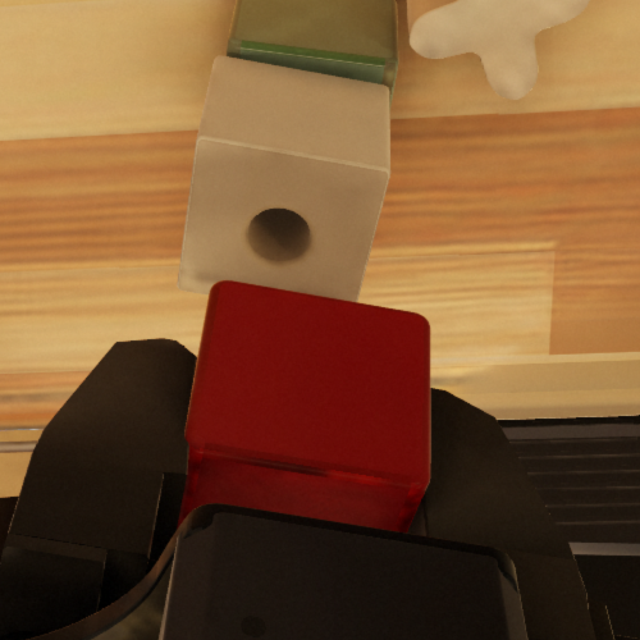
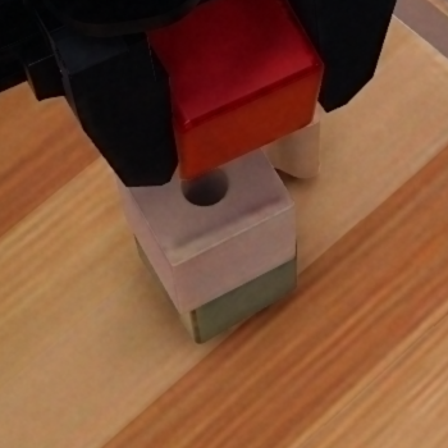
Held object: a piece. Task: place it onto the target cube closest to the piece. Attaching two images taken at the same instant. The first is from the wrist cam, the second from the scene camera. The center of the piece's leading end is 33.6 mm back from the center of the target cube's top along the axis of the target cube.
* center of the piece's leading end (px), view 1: [302, 367]
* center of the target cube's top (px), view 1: [279, 234]
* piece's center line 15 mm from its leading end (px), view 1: [294, 451]
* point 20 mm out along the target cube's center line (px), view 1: [271, 307]
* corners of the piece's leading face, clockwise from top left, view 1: [214, 272], [431, 311], [378, 450], [187, 418]
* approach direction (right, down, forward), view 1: [0.05, -0.64, 0.76]
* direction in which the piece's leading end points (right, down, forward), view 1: [0.07, -0.75, 0.66]
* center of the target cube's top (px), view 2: [202, 181]
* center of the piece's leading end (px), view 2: [213, 90]
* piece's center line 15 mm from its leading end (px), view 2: [215, 59]
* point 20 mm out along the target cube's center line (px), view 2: [196, 136]
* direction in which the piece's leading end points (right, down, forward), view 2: [-0.08, 0.30, 0.95]
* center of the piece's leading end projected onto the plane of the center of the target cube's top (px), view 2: [222, 168]
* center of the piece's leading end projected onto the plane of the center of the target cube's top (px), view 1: [311, 236]
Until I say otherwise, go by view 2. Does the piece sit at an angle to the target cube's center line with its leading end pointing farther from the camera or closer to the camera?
farther
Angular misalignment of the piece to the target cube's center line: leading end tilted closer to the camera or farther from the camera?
farther
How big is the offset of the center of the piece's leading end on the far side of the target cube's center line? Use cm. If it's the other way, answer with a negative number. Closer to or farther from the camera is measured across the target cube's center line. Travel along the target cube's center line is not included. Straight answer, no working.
+0.2
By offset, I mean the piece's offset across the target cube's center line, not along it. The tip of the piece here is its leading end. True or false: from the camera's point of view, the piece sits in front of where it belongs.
False
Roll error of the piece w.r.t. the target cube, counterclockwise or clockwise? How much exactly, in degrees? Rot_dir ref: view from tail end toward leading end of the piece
1° clockwise
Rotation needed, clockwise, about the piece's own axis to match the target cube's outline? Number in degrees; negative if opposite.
-1
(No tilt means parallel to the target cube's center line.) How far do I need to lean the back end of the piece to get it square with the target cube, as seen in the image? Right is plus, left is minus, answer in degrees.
-4°
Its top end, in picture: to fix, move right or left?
left
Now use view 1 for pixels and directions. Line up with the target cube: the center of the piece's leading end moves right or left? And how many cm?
0.5 cm left
